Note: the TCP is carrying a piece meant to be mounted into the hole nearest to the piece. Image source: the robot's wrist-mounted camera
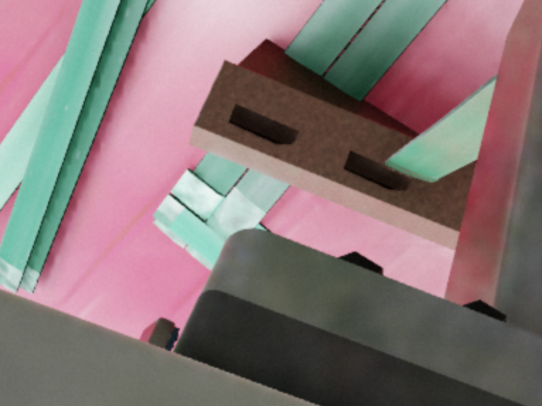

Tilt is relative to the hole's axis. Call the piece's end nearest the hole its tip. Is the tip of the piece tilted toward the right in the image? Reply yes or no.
yes
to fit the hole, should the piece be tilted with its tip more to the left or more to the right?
left
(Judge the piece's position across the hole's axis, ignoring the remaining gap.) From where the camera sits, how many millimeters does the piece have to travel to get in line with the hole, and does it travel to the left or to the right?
8.4 mm, to the left
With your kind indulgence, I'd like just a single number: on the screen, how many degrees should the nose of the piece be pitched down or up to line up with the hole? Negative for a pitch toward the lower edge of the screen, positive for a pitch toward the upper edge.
-4°
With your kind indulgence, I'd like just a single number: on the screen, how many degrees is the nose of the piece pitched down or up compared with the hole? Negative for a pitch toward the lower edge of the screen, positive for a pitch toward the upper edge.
+4°
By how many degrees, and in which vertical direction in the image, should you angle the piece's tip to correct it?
4° down
